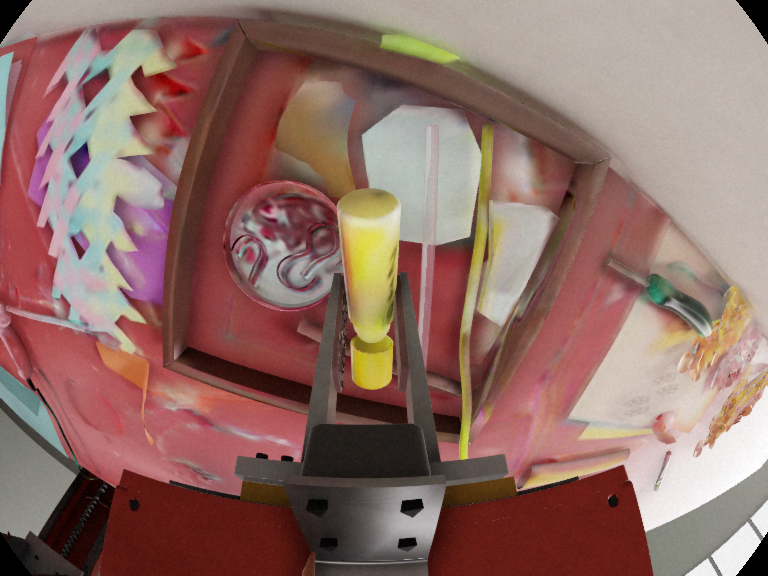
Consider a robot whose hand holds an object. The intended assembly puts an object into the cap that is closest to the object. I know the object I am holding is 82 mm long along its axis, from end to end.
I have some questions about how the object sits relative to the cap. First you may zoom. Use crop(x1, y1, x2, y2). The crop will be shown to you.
crop(260, 210, 460, 410)
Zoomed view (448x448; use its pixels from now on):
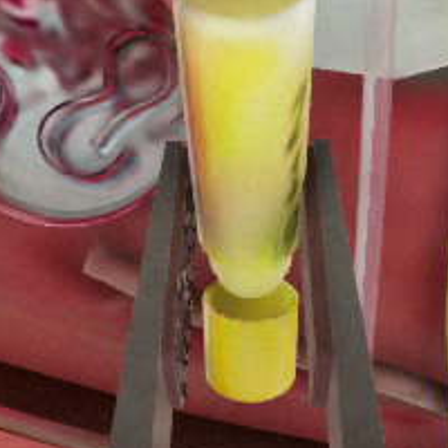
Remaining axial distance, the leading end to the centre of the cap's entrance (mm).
7.3 mm
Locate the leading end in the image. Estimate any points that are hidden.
(250, 269)
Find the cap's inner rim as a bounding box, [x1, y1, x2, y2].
[209, 276, 291, 320]
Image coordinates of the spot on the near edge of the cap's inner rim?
(250, 320)
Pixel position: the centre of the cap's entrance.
(250, 297)
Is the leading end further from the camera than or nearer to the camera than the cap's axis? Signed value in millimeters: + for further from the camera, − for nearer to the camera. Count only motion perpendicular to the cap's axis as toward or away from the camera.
1.7
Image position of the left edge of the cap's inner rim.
(208, 296)
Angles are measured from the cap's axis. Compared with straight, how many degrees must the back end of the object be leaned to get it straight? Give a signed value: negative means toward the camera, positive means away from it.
+26°
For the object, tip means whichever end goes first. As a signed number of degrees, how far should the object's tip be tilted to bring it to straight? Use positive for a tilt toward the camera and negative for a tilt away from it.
+26°
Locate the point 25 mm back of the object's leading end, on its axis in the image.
(249, 205)
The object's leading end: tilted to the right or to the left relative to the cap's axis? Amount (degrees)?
Right, 1°
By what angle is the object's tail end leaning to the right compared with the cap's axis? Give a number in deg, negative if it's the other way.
-1
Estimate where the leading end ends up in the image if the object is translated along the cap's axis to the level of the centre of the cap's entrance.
(250, 293)
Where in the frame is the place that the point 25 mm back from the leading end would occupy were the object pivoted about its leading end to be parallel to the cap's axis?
(251, 176)
